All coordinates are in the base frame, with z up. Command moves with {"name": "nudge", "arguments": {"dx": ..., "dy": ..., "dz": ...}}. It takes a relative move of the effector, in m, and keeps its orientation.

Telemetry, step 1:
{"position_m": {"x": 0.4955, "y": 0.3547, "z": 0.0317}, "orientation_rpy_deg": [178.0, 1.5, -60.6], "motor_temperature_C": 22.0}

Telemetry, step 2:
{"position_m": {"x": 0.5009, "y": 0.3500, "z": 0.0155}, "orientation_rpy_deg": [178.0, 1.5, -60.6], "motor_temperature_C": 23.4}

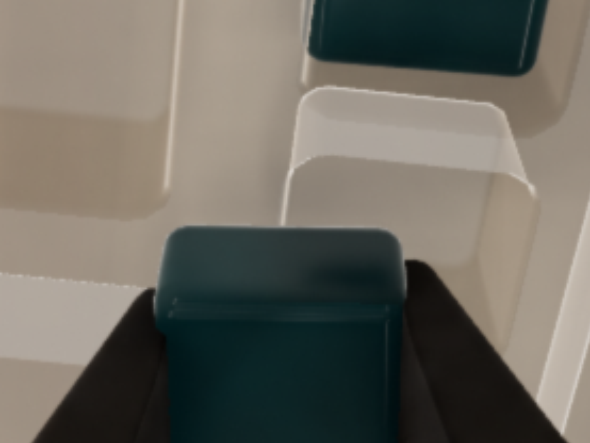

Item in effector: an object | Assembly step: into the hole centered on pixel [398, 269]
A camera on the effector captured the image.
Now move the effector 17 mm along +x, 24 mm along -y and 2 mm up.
{"name": "nudge", "arguments": {"dx": 0.0170, "dy": -0.0240, "dz": 0.0020}}

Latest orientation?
[178.0, 1.5, -60.6]
